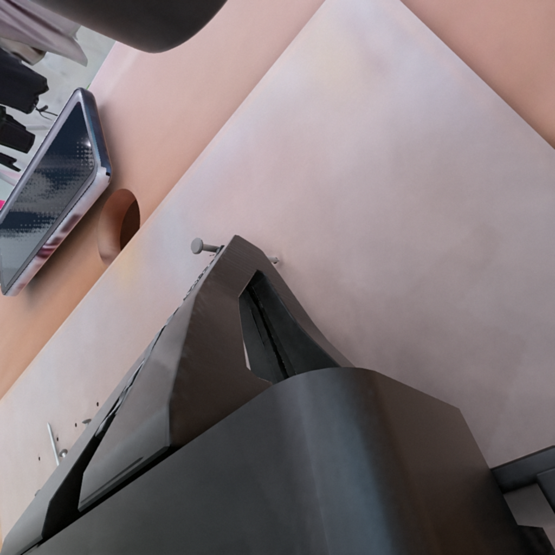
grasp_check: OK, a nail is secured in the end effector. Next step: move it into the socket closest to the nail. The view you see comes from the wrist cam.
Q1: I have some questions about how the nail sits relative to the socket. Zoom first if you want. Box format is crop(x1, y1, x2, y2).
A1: crop(240, 210, 340, 310)
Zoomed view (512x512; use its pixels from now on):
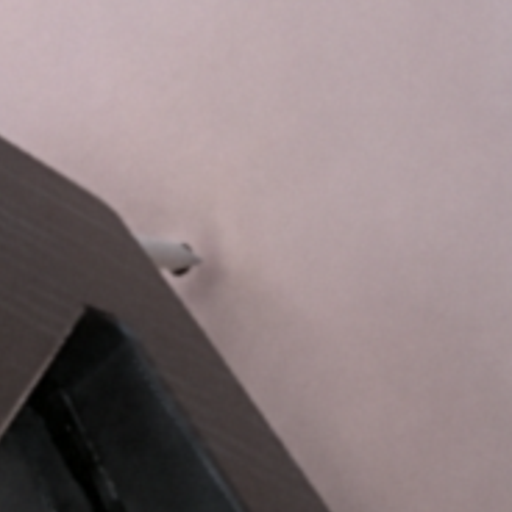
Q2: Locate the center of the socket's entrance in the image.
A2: (179, 259)
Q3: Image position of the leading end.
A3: (200, 261)
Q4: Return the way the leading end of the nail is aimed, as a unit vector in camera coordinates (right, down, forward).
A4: [0.62, 0.07, 0.78]
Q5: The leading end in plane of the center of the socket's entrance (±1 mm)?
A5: yes
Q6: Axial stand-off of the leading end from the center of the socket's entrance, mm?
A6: 0.5 mm
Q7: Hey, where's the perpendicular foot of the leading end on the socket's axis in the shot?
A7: (175, 258)
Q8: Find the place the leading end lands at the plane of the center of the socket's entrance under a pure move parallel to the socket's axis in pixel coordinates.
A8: (204, 261)
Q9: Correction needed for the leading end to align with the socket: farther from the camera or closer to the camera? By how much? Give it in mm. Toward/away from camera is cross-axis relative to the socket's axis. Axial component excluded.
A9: farther, 2.3 mm
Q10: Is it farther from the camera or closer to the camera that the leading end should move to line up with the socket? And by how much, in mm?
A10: farther, 2.3 mm
